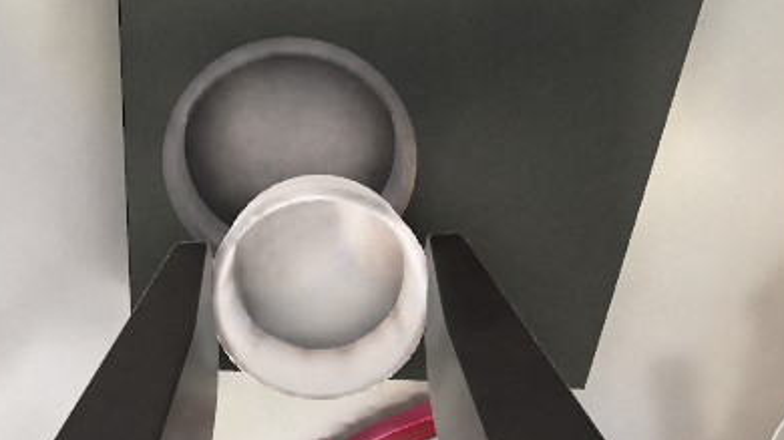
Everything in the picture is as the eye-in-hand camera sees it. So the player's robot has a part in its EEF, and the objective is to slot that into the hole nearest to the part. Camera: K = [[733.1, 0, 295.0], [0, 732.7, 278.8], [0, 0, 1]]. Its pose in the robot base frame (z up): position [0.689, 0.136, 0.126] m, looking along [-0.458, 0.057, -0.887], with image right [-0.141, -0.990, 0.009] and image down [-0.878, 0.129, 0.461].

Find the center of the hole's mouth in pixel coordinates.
(289, 168)
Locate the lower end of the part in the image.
(318, 267)
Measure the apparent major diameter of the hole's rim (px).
228
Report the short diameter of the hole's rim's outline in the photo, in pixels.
217
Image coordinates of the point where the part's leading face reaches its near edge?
(314, 173)
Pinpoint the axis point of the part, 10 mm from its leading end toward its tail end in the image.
(319, 288)
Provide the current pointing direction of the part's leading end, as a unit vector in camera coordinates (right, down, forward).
[0.01, -0.30, 0.95]
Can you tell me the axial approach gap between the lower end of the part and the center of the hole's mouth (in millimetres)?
6.9
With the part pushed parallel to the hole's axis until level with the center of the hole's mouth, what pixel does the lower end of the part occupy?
(316, 247)
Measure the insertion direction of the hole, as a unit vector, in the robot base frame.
[0.00, 0.00, -1.00]
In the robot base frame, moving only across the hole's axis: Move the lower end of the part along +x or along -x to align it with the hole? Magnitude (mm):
13.0 mm +x
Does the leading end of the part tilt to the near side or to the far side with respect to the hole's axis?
Far side
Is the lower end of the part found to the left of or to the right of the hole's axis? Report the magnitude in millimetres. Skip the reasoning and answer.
3.4 mm right
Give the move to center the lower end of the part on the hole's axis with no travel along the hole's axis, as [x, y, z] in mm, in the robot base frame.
[13.0, 2.2, 0.0]
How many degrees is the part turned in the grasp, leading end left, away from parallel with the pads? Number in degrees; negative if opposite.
1
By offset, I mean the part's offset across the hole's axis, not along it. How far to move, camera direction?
12.8 mm toward the camera.
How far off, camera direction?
12.8 mm too far from the camera.
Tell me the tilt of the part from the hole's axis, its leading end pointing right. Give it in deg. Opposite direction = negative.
1
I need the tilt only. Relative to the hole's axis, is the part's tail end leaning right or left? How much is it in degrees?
1 degree left
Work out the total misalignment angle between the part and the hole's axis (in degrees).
10
